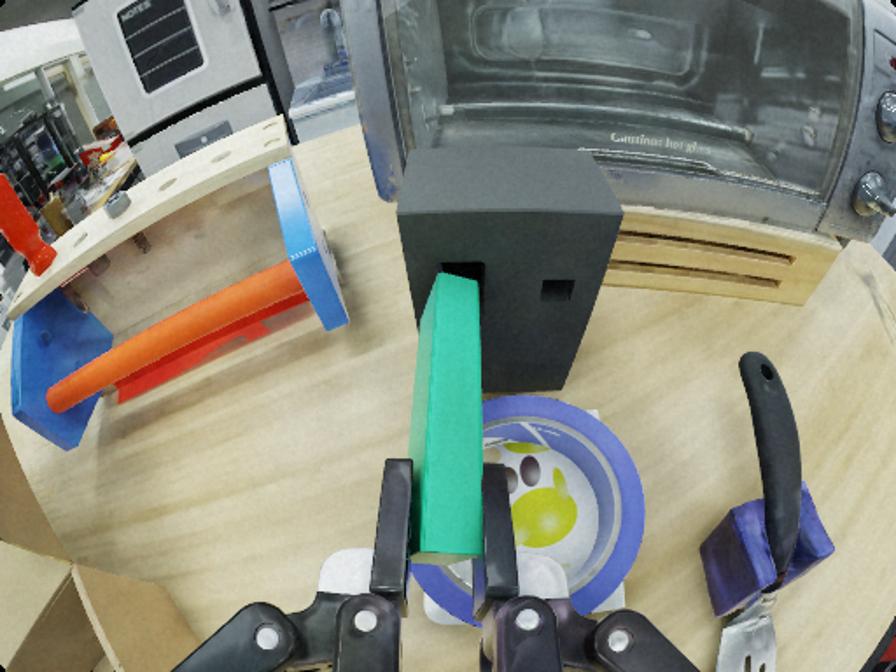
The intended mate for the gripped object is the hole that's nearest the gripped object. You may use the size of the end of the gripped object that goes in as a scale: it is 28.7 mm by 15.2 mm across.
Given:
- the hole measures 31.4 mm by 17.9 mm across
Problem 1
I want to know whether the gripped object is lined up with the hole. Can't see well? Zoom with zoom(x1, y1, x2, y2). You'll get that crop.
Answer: zoom(250, 200, 670, 620)
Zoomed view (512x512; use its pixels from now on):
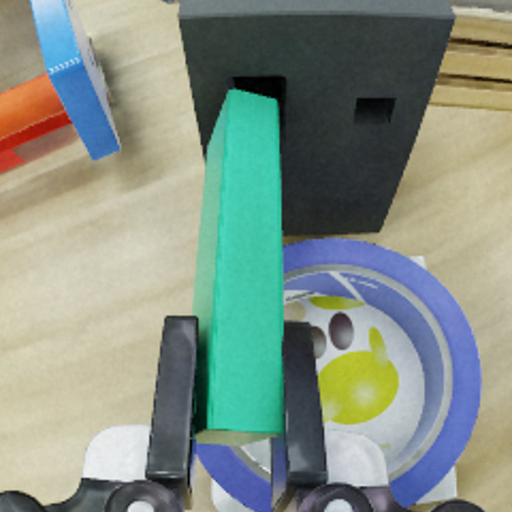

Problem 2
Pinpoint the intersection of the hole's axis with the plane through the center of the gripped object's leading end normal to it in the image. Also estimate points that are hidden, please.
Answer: (257, 125)

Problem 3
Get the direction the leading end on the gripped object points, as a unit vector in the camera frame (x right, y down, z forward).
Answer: [0.03, -0.77, 0.64]

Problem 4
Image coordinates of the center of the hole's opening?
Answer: (257, 112)

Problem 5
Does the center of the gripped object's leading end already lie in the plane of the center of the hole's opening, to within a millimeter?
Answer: no

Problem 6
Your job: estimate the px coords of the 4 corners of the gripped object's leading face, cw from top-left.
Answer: (229, 87), (279, 99), (250, 160), (206, 150)

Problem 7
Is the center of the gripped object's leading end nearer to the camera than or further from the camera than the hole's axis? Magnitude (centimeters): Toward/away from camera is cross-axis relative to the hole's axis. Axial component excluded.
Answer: 0.0 cm

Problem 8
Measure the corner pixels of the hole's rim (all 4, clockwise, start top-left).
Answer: (225, 76), (286, 75), (285, 143), (232, 144)

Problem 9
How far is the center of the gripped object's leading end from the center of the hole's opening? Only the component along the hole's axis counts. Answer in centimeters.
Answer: 0.5 cm

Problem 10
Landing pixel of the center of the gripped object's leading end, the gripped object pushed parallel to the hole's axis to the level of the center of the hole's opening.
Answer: (241, 113)

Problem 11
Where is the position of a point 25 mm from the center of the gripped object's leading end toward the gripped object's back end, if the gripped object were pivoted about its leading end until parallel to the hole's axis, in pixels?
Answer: (239, 194)

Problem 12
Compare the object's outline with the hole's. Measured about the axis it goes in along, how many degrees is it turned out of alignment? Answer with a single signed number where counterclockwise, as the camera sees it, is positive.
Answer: -19 degrees

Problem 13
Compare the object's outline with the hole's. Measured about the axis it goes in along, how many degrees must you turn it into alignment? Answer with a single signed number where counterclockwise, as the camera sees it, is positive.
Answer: +19 degrees

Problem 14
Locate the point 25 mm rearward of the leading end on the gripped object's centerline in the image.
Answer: (237, 191)

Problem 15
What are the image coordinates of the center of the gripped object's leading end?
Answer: (240, 126)

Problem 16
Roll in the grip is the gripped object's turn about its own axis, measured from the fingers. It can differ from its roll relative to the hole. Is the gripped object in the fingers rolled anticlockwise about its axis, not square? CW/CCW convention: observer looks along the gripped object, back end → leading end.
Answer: no

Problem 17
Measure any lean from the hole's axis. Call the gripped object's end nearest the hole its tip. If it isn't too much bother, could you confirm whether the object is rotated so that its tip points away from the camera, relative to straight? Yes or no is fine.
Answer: Yes

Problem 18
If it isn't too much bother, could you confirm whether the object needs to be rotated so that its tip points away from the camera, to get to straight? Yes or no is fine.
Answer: No

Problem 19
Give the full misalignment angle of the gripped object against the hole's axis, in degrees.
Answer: 3
